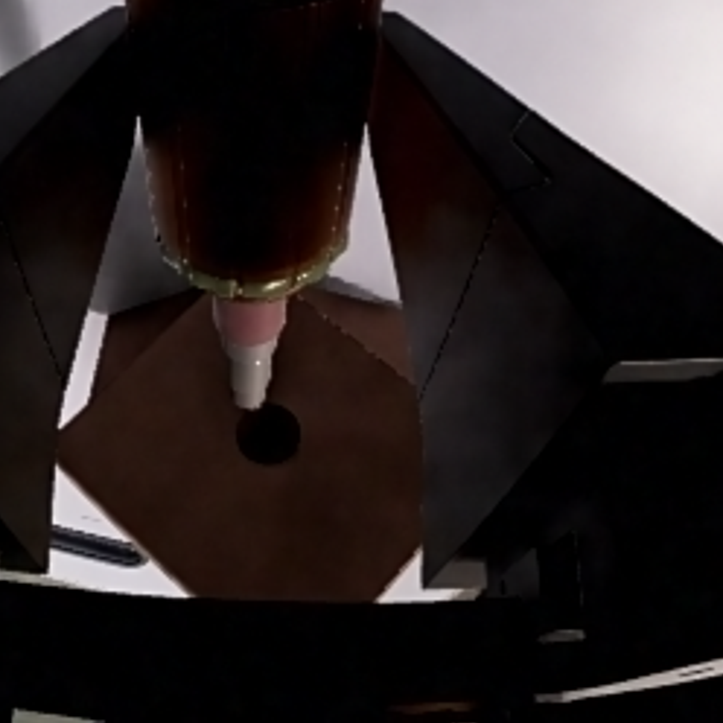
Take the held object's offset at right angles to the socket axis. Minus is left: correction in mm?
4.6 mm
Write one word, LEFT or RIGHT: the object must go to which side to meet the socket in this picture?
RIGHT
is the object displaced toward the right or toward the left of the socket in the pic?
toward the left
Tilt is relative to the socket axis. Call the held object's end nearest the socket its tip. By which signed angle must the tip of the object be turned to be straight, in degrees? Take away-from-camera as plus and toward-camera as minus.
+6°
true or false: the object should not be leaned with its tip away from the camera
false
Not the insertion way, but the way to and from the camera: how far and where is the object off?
8.4 mm too far from the camera
